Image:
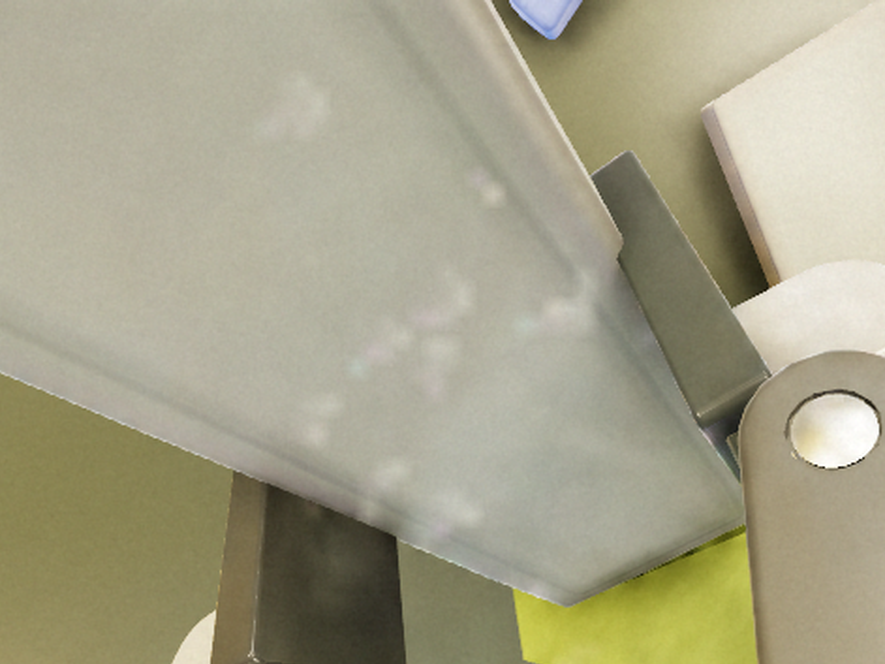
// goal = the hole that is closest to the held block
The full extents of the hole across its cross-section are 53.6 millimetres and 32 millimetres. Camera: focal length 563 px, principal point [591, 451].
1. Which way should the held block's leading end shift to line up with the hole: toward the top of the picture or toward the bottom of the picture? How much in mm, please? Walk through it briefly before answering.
Leading end at [644, 507], hole at [654, 498]
Gap along the axis ≈ 2.0 mm
Pushed straight in, it lands at [647, 510]
Its miss has a component of 10.7 px toward the bottom of the picture
Scale that way ≈ 4.01 px/mm
Offset = 10.7 / 4.01 = 2.7 mm
Answer: Up, 2.7 mm

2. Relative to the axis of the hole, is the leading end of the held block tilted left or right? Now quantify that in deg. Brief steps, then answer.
Leading end at [644, 507]
50 mm back along its center line: [523, 396]
If it were straight, that would be at [528, 394]
The difference has a component of 5.1 px left
At about 5.67 px/mm, that's 5.1 / 5.67 = 0.9 mm
Its back end leans asin(0.9 / 50) = 1° that way, so its leading end points right
Answer: Right, 1°

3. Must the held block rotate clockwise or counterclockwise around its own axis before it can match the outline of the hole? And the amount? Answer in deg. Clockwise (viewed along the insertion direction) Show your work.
Across its leading end, its midline runs from [552, 553] to [744, 456]
Matched to the hole, that would run from [551, 549] to [747, 460]
So it's rolled about 3° counterclockwise
Answer: Clockwise, 3°

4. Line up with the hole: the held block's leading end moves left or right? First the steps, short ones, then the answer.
Leading end at [644, 507], hole at [654, 498]
Gap along the axis ≈ 2.0 mm
Pushed straight in, it lands at [647, 510]
Its miss has a component of 8.0 px left
Scale that way ≈ 4.15 px/mm
Offset = 8.0 / 4.15 = 1.9 mm
Answer: Right

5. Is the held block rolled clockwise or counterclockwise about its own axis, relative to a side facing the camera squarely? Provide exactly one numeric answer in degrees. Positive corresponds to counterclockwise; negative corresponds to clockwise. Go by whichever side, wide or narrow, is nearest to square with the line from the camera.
-23

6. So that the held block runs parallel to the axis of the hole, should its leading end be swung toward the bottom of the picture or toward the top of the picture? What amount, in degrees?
0°

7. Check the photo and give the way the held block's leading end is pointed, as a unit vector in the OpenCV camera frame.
[0.45, 0.43, 0.78]
